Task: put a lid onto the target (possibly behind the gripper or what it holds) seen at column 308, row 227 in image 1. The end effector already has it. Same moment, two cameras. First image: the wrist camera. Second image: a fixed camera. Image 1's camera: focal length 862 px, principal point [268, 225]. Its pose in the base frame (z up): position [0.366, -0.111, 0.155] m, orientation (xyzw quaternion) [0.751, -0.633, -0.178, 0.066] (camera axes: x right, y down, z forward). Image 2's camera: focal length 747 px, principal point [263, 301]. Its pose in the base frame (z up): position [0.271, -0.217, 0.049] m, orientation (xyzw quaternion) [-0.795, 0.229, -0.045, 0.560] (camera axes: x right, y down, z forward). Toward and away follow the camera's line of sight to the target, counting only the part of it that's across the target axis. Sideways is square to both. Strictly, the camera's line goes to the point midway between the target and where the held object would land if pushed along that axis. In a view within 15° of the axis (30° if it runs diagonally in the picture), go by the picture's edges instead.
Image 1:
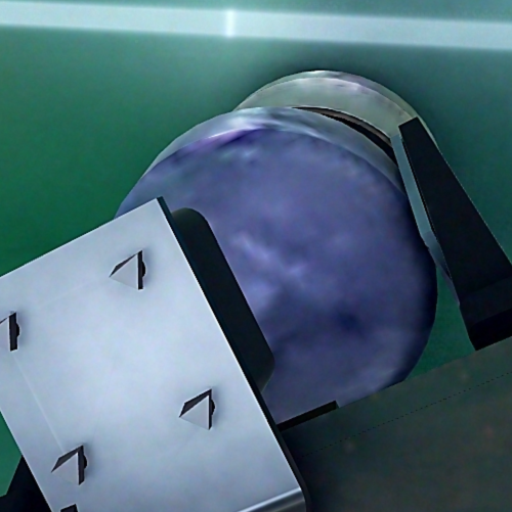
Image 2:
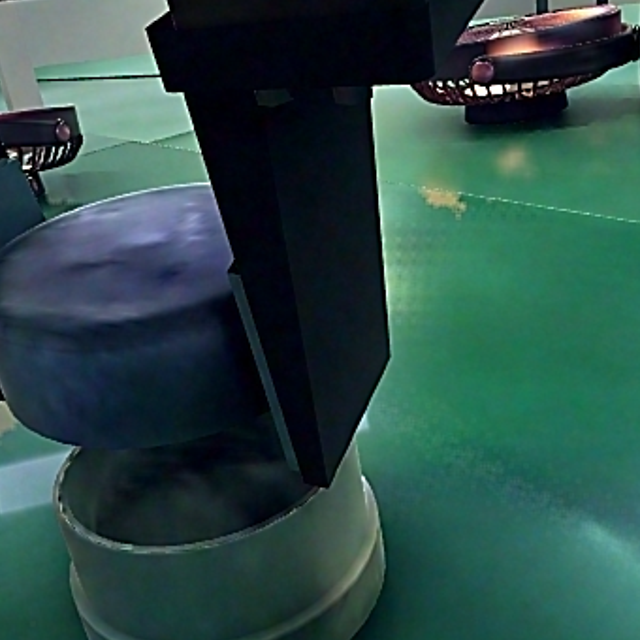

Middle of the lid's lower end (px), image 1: [274, 256]
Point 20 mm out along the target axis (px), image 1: [294, 259]
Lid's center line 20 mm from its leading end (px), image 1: [265, 297]
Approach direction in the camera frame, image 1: [0.18, -0.32, 0.93]
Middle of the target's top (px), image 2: [203, 450]
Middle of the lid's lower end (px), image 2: [173, 341]
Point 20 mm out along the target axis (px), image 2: [179, 358]
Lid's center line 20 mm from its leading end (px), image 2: [150, 243]
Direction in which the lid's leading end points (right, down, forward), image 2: [0.14, 0.88, 0.46]
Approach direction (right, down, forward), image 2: [0.19, 0.91, 0.37]
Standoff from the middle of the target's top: 21.9 mm
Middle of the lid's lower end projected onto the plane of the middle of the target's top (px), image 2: [198, 440]
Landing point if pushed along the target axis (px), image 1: [291, 222]
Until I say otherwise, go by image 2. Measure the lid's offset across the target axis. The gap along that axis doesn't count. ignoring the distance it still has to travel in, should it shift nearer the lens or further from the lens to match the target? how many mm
nearer the lens, 4.0 mm
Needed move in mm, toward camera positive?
4.0 mm
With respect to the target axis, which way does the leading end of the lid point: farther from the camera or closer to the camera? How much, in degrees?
Farther, 6°
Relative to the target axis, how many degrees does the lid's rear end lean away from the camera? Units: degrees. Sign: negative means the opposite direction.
-6
